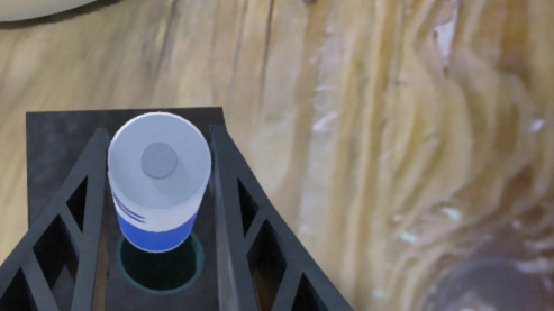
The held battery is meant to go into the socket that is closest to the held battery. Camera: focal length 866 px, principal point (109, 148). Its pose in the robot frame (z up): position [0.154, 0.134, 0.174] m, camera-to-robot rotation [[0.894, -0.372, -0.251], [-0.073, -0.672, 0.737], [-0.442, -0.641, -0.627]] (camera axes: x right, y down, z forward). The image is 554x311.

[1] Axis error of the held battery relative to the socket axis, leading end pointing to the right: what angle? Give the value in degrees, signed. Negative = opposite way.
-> 1
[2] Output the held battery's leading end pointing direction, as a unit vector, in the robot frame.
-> [-0.29, 0.56, -0.78]
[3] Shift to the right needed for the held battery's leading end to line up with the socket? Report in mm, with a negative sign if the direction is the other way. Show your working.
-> Leading end at (156, 215), socket at (160, 254)
Gap along the axis ≈ 12.2 mm
Pushed straight in, it lands at (150, 247)
Its miss has a component of 10.8 px to the left
Scale that way ≈ 4.97 px/mm
Offset = 10.8 / 4.97 = 2.2 mm
Answer: 2.2
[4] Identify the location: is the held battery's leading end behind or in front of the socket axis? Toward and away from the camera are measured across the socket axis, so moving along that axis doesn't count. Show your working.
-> Leading end at (156, 215), socket at (160, 254)
Gap along the axis ≈ 12.2 mm
Pushed straight in, it lands at (150, 247)
Its miss has a component of 5.4 px away from the viewer
Scale that way ≈ 4.33 px/mm
Offset = 5.4 / 4.33 = 1.2 mm
Answer: Behind
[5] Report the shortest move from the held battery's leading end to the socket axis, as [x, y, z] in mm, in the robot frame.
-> [1.4, -1.7, -1.2]
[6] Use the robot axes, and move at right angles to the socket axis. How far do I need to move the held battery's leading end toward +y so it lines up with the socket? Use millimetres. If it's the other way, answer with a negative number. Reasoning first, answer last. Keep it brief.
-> Move to the right ≈ 2.2 mm, along [0.83, -0.25, -0.51]
Move away from the viewer ≈ -1.3 mm, along [0.32, 0.95, 0.06]
y: 2.2 × -0.25 + -1.3 × 0.95 = -1.8 mm
Answer: -1.8
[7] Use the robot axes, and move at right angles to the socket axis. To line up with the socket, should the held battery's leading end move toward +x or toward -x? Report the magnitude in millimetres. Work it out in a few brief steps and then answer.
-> Move to the right ≈ 2.2 mm, along [0.83, -0.25, -0.51]
Move away from the viewer ≈ -1.3 mm, along [0.32, 0.95, 0.06]
x: 2.2 × 0.83 + -1.3 × 0.32 = 1.4 mm
Answer: +x, 1.4 mm
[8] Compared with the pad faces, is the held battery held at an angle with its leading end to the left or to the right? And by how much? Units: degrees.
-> 0 degrees
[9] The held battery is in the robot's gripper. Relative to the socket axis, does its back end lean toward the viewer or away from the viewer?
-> Toward
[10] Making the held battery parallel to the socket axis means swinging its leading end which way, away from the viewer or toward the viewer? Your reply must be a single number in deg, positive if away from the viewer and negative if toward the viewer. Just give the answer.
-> -23
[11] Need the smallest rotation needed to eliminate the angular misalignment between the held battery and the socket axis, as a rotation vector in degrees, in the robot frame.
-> [-19, 7, 12]
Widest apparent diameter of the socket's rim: 80 px
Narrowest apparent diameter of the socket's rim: 69 px
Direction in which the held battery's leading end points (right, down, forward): [0.05, 0.23, 0.97]
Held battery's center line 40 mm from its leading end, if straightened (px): (180, 80)
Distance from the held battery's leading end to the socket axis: 2.5 mm
